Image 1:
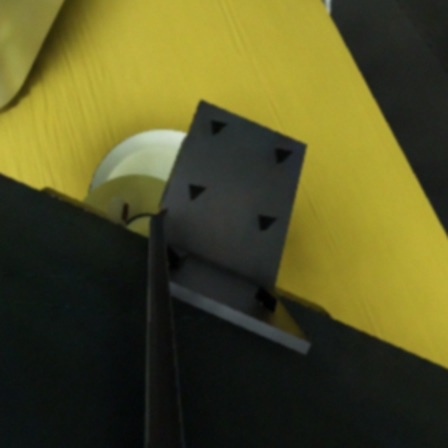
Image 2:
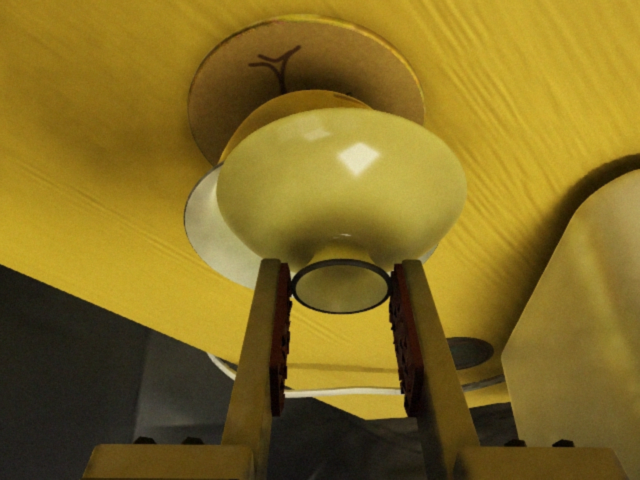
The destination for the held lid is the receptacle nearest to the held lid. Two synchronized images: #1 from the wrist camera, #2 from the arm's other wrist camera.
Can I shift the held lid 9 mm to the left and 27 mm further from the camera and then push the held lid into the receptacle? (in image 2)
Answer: Yes. It's already straight, so go ahead.
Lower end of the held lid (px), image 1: (138, 246)
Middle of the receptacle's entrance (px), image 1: (167, 205)
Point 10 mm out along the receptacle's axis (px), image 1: (171, 203)
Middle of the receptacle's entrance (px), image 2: (313, 235)
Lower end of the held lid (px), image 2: (340, 202)
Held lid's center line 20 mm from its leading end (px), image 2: (341, 256)
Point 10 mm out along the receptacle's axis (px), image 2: (313, 258)
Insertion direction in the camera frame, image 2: [0.01, -0.81, 0.59]
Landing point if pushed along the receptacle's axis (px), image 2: (340, 184)
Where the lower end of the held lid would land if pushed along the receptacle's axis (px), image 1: (136, 246)
